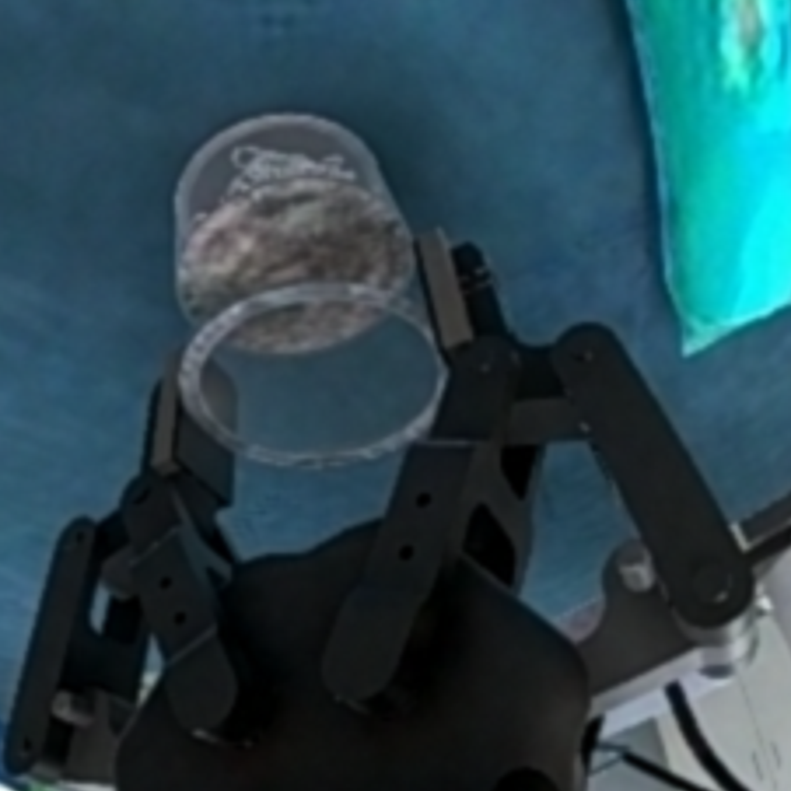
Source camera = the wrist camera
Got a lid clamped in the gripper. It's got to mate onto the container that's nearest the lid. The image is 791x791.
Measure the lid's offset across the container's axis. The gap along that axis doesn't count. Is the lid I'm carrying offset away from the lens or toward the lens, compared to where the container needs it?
It's offset away from the lens.
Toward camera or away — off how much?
3 mm away from the camera.
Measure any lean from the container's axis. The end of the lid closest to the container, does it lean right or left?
It leans right.
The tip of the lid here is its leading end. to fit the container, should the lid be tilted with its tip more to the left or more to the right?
left
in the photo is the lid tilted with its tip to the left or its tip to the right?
right
